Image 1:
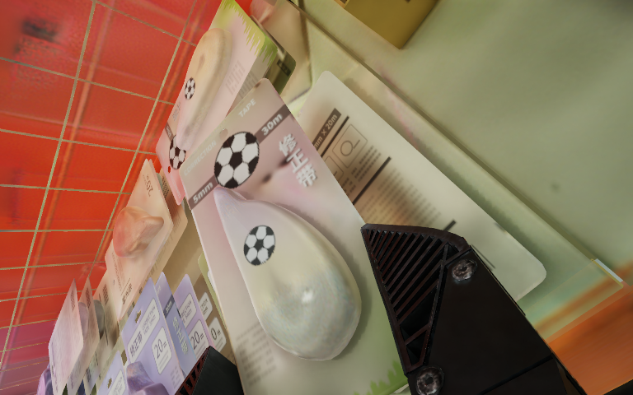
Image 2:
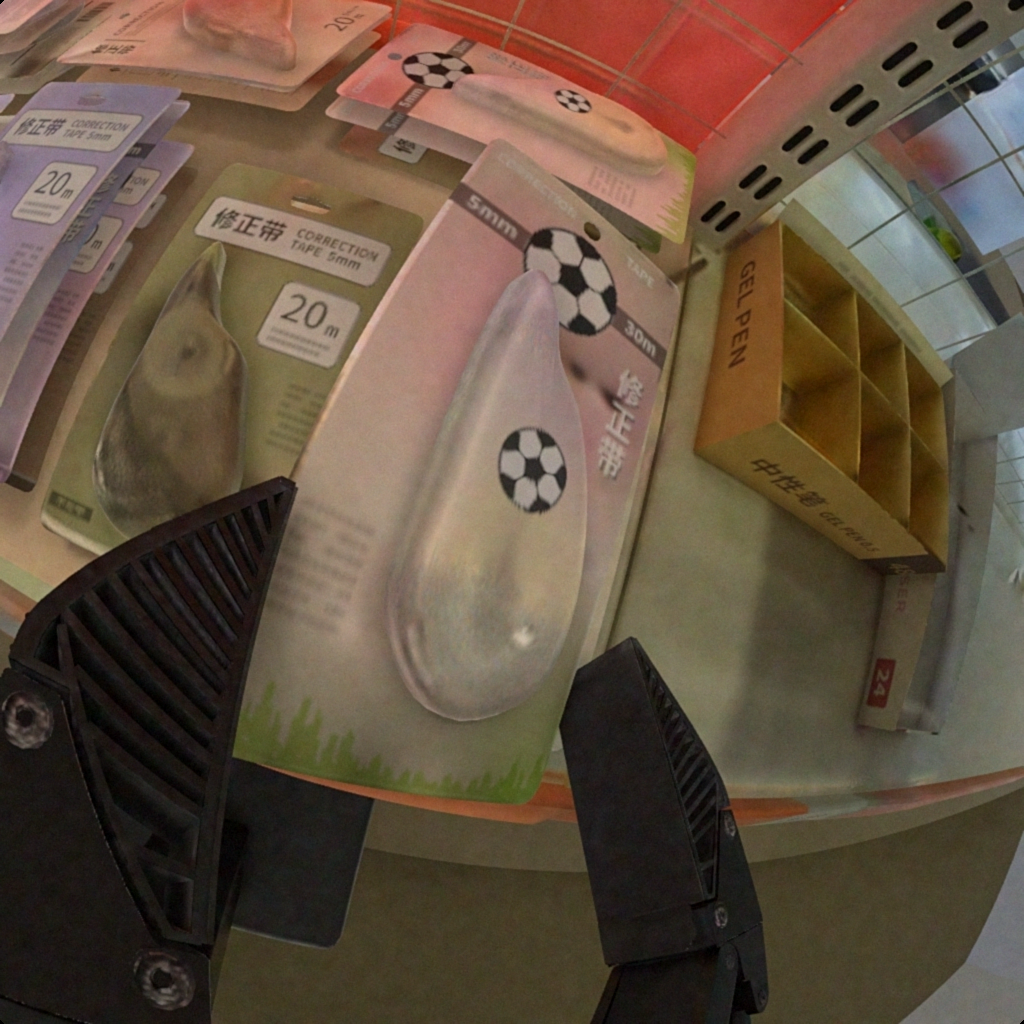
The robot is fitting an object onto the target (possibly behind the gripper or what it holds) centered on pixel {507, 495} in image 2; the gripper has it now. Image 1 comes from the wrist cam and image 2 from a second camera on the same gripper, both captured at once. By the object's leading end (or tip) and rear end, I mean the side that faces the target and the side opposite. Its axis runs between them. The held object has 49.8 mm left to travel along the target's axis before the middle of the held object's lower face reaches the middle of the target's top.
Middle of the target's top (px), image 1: (356, 212)
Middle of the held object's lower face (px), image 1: (270, 231)
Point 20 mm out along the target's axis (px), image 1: (332, 211)
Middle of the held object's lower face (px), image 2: (511, 434)
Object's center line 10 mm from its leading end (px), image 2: (538, 426)
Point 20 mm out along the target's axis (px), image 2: (528, 485)
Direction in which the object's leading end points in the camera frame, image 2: [-0.58, 0.05, 0.81]
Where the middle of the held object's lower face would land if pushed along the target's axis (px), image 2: (462, 474)
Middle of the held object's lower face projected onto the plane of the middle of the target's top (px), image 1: (338, 231)
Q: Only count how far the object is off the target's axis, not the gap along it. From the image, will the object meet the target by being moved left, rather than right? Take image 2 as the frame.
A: No
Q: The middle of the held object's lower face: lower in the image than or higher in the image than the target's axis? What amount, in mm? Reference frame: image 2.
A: Higher, 6 mm
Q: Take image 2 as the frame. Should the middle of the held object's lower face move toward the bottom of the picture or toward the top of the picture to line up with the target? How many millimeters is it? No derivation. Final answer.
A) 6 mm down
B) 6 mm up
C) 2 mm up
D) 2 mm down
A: A
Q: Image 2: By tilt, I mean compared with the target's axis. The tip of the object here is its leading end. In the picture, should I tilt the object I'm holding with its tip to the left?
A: No
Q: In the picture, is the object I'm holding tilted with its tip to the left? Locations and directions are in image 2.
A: Yes
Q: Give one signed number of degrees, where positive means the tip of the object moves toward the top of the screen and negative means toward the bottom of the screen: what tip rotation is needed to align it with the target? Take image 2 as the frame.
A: -3
